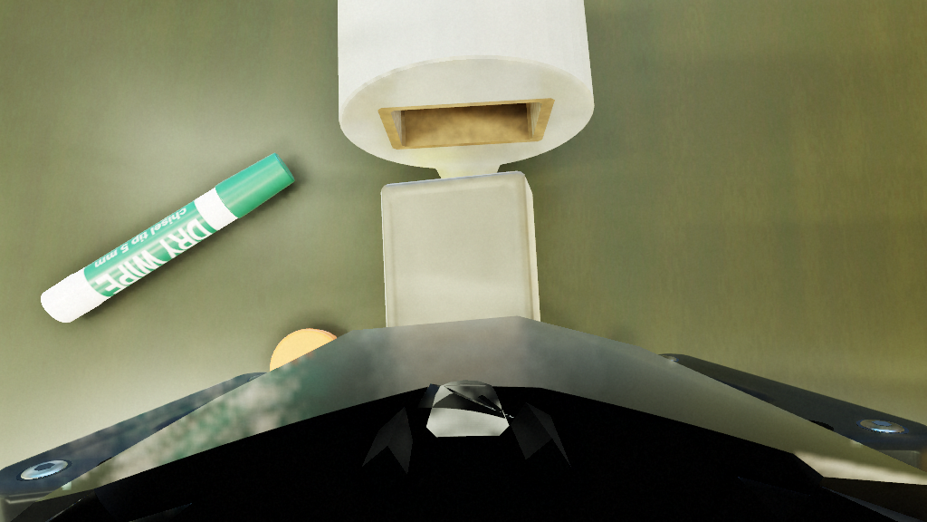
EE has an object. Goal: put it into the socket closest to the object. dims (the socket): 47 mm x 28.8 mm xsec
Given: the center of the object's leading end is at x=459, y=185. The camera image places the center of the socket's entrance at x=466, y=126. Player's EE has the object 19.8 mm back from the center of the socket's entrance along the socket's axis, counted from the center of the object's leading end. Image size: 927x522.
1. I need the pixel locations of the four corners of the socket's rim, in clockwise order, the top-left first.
x=389, y=110, x=542, y=101, x=532, y=139, x=402, y=146

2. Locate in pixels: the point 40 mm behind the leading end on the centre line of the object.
x=465, y=306

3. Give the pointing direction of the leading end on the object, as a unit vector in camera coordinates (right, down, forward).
[-0.05, -1.00, 0.07]

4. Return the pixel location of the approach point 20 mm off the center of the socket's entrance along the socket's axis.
x=470, y=183

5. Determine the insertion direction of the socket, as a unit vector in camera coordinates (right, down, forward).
[-0.05, -0.98, 0.17]

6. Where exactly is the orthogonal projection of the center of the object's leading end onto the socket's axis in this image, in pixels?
x=469, y=182

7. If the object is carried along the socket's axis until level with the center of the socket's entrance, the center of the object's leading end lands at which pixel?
x=456, y=130

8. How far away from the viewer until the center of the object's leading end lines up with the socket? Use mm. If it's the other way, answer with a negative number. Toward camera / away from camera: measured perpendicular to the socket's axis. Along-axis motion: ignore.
-3

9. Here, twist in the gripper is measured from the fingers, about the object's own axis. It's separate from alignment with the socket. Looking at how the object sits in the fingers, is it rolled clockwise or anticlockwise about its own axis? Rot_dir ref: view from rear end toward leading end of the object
Anticlockwise

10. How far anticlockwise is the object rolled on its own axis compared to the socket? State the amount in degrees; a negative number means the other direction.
11

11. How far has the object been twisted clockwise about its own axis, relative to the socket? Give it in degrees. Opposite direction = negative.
-11
